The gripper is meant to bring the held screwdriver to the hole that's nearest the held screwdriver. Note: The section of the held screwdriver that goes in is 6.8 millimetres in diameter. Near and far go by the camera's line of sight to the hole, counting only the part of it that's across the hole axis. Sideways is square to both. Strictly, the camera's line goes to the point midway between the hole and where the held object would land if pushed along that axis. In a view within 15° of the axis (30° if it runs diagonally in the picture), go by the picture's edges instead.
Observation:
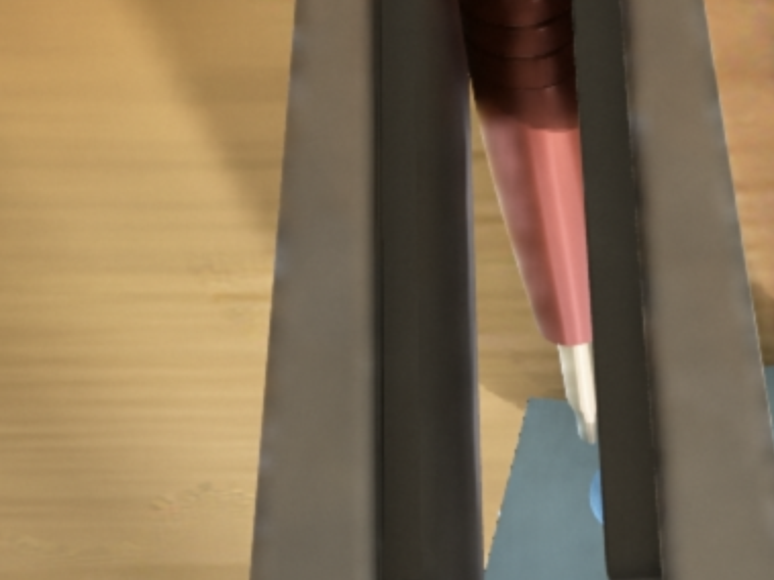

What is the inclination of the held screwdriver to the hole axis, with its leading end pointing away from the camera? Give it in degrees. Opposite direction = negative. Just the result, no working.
-7.3
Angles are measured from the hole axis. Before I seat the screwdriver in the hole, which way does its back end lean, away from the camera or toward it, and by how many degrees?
Away from the camera, by 7.3 degrees.
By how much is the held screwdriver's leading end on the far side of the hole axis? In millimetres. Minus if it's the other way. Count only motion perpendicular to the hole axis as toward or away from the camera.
3.7
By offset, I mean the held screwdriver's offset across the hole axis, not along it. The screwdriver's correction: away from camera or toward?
Toward the camera.
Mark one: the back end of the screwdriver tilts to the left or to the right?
right
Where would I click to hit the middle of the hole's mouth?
[635, 491]
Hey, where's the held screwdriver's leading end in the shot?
[592, 445]
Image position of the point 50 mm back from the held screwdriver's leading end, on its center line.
[534, 65]
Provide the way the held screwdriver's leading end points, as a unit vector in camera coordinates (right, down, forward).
[0.06, 0.71, 0.70]
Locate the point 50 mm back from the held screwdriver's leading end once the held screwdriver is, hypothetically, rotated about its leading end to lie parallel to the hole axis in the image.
[466, 156]
